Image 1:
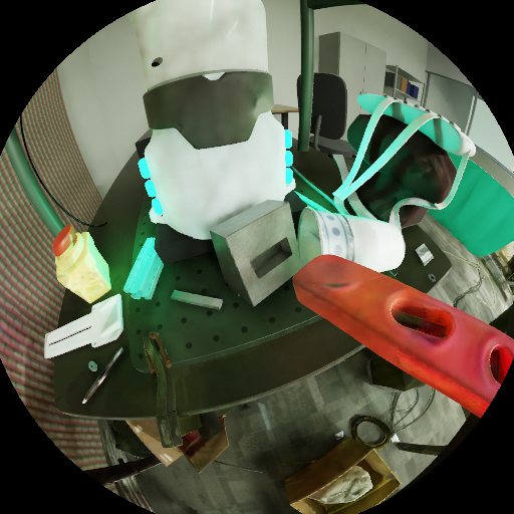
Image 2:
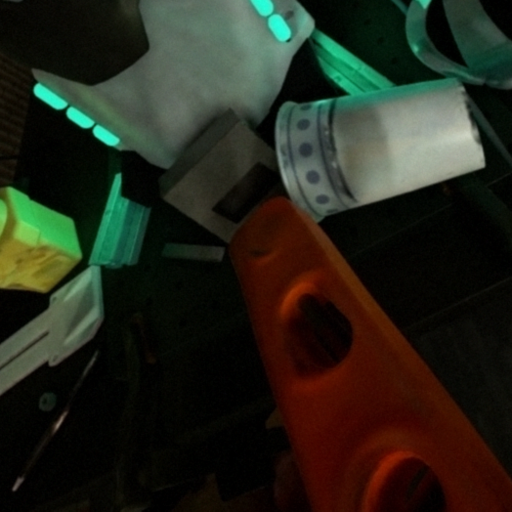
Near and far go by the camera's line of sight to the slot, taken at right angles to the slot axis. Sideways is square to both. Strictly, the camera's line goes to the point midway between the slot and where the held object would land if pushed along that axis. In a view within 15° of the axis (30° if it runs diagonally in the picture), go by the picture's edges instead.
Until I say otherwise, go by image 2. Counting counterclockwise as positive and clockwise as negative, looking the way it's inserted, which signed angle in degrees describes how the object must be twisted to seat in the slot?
2°
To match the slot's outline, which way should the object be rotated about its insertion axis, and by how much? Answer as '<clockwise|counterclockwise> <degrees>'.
counterclockwise 2
